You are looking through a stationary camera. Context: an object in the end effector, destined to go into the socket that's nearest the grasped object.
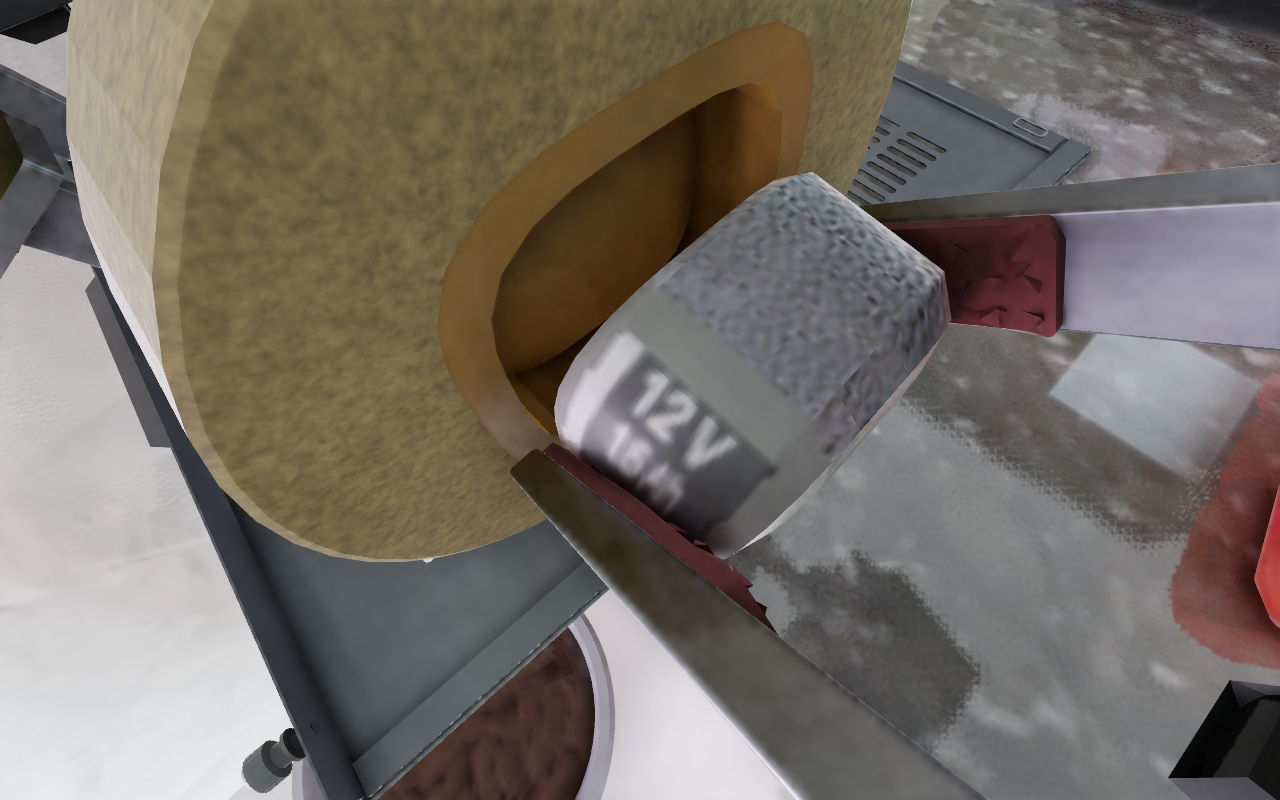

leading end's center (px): (673, 326)
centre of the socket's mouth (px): (656, 288)
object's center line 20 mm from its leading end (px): (765, 410)
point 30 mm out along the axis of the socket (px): (805, 407)
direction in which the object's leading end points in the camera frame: [-0.71, -0.68, 0.19]
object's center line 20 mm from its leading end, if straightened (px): (768, 404)
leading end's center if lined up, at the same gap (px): (678, 306)
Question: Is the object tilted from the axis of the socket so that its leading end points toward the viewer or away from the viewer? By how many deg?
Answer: toward, 11 degrees
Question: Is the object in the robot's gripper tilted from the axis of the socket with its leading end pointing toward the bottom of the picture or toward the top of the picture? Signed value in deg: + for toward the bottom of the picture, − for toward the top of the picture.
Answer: -3
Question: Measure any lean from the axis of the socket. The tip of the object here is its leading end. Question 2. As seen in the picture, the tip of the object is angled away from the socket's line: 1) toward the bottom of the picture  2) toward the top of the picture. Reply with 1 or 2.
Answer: 2
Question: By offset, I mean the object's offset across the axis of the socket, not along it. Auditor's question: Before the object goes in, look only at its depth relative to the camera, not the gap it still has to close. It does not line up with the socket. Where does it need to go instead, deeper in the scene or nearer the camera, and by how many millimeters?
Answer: Nearer the camera, 3.4 mm
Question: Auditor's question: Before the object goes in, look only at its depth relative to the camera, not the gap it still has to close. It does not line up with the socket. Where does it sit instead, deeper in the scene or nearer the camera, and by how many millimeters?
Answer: Deeper in the scene, 3.4 mm
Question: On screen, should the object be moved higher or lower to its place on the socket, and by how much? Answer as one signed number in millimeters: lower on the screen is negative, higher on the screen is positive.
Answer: +2.9 mm
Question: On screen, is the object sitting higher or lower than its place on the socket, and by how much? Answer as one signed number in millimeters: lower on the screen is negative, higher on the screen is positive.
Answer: -2.9 mm
